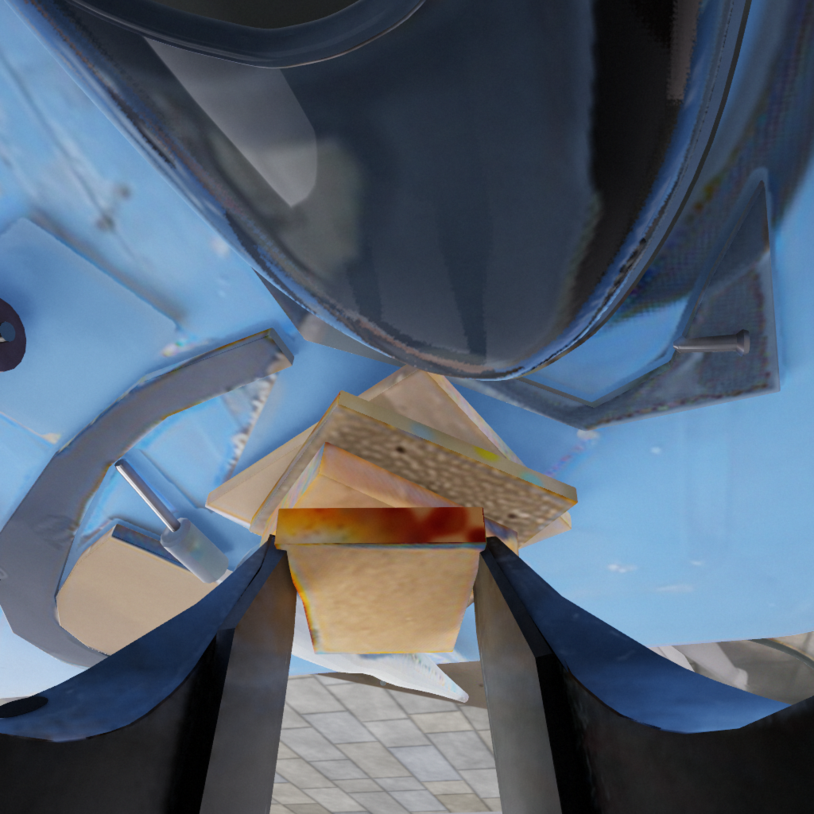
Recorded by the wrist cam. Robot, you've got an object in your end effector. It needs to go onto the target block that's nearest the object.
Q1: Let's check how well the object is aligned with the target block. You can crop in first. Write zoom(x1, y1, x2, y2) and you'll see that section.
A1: zoom(150, 310, 600, 760)
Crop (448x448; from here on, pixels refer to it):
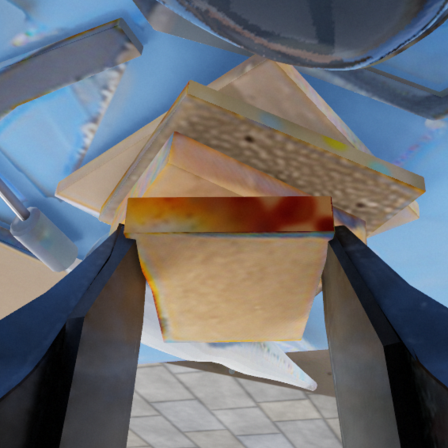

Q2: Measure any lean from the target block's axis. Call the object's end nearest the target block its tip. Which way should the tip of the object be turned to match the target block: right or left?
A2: Right

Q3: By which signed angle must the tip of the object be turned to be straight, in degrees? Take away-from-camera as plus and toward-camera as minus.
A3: +4°

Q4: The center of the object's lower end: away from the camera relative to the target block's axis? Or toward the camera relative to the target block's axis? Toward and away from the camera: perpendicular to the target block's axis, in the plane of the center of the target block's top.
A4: Toward

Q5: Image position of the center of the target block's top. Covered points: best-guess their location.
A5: (241, 245)

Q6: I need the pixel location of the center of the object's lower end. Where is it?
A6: (231, 262)

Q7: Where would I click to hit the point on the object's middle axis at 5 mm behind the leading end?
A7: (231, 282)

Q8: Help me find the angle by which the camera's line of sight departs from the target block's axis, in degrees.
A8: 58°

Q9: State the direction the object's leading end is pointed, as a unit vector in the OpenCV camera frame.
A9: [-0.02, -0.76, 0.65]

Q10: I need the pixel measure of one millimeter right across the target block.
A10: 4.3

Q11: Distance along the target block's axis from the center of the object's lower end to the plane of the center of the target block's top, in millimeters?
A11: 5.7 mm

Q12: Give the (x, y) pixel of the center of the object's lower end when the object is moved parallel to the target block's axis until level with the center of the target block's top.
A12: (233, 240)
